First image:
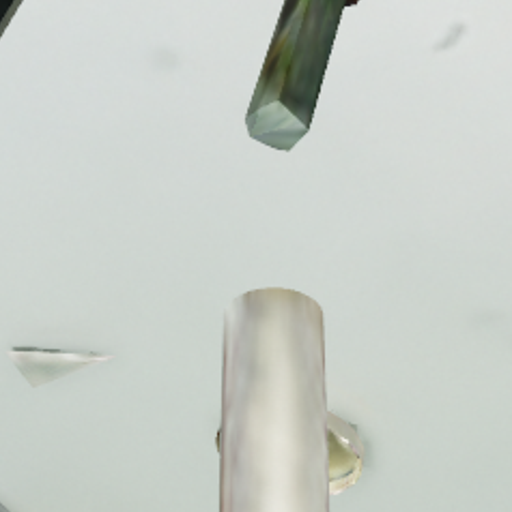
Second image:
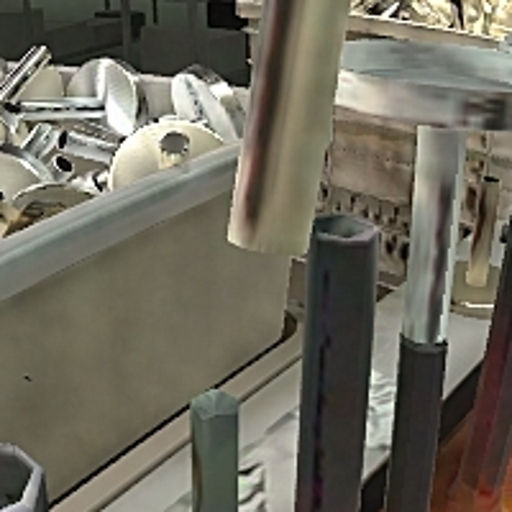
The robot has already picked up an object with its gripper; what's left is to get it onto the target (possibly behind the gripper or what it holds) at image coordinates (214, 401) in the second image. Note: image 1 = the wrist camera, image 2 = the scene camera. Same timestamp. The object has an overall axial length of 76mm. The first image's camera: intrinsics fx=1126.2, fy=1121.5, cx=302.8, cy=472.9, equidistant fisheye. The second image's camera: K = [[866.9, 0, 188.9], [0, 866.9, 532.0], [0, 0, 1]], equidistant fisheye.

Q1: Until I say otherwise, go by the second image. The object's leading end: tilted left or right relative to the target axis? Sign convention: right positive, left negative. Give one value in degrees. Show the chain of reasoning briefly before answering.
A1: Leading end at (267, 243)
30 mm back along its center line: (299, 50)
If it were straight, that would be at (269, 51)
The difference has a component of 31.3 px right
At about 7.15 px/mm, that's 31.3 / 7.15 = 4.4 mm
Its back end leans asin(4.4 / 30) = 8° that way, so its leading end points left
Answer: -8
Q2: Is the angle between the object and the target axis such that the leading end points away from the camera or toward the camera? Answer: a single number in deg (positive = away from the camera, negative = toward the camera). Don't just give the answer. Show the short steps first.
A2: If it were straight, the object would be seen about 66° from end-on
It's seen about 77° from end-on
Its back end leans 77 - 66 = 11° away from the camera, so its leading end points toward the camera
Answer: -11
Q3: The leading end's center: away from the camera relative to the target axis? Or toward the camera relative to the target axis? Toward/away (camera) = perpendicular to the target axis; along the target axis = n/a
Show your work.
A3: The second image: leading end at (267, 243), target at (214, 401)
The first image: leading end at (273, 317), target at (274, 130)
Let g be the gap along the axis, d the offset away from the second image's camera, and s the offset to the right in the second image
s ≈ 8.2 mm
In the second image it looks 24.1 mm out along the axis: 0.83 g + 0.56 d - 0.02 s = 24.1
In the first image it looks 22.0 mm out along the axis: 0.68 g - 0.44 d + 0.59 s = 22.0
Solving: g = 27.2 mm, d = 3.0 mm
Answer: Away
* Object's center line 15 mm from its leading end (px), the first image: (273, 422)
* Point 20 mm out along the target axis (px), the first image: (239, 232)
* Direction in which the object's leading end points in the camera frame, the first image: [-0.02, -0.88, 0.47]
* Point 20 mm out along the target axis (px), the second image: (213, 294)
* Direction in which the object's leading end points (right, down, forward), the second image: [-0.13, 0.83, 0.54]
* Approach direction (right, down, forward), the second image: [0.03, 0.73, 0.68]
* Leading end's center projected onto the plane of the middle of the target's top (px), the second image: (264, 392)
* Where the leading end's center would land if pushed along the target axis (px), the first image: (316, 170)
